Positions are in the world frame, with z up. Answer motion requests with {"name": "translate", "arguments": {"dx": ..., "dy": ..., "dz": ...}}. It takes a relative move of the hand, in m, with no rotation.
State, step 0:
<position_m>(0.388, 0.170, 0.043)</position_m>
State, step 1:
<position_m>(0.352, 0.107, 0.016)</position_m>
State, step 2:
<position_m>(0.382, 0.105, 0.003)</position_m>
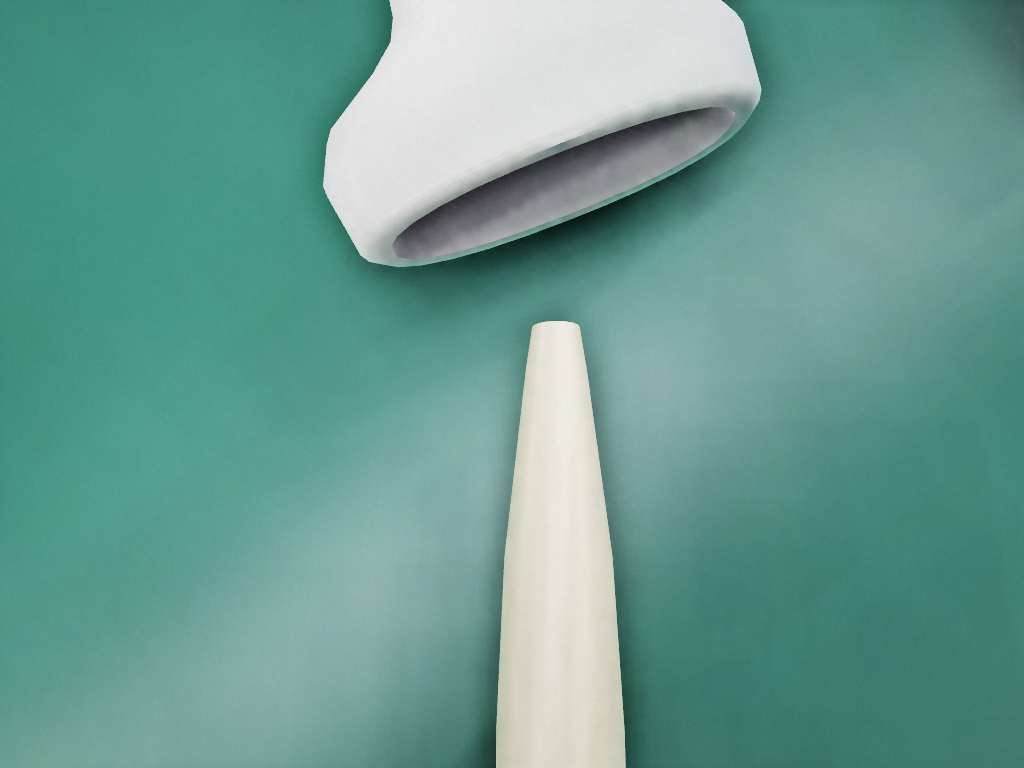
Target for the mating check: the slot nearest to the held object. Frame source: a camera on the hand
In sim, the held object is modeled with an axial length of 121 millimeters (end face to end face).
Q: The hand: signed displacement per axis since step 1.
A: (0.030, -0.002, -0.013)
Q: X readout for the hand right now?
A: 0.382 m
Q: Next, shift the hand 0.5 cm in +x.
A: {"name": "translate", "arguments": {"dx": 0.005, "dy": 0.000, "dz": 0.000}}
